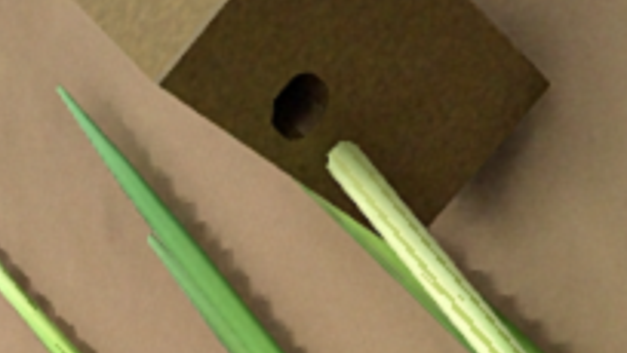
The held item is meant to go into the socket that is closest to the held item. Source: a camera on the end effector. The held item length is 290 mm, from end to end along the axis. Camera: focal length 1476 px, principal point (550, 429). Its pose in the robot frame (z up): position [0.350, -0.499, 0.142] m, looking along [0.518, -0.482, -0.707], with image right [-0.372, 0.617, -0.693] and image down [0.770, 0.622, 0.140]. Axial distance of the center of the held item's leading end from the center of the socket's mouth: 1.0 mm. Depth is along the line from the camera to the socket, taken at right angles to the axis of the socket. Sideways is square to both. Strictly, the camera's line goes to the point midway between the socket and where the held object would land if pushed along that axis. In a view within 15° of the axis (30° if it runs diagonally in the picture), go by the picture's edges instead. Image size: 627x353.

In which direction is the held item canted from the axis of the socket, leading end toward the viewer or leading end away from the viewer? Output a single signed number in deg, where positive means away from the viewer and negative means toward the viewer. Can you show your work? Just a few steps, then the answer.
If it were straight, the held item would be seen about 48° from end-on
It's seen about 38° from end-on
Its back end leans 48 - 38 = 10° toward the viewer, so its leading end points away from the viewer
Final answer: 10
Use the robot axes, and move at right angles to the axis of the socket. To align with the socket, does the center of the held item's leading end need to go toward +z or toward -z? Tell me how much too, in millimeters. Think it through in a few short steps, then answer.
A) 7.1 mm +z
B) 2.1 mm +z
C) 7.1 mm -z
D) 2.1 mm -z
Move toward the bottom of the picture ≈ -0.8 mm, along [0.83, 0.00, 0.56]
Move away from the viewer ≈ -9.1 mm, along [0.56, 0.00, -0.83]
z: -0.8 × 0.56 + -9.1 × -0.83 = 7.1 mm
Final answer: A
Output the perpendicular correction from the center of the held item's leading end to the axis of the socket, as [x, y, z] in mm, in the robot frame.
[-5.8, 0.0, 7.1]
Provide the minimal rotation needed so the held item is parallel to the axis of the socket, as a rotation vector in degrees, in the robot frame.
[-11, 0, -3]
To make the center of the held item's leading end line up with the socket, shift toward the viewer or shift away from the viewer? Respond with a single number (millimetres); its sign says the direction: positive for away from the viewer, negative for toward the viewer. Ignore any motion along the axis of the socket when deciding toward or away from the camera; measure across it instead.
-9.1
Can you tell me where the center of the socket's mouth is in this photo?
(300, 106)
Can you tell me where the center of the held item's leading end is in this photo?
(340, 155)
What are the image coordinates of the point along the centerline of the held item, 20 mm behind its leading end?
(413, 243)
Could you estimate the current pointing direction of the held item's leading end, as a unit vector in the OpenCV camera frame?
[-0.49, -0.60, 0.63]
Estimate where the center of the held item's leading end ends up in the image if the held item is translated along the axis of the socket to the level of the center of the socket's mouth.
(335, 150)
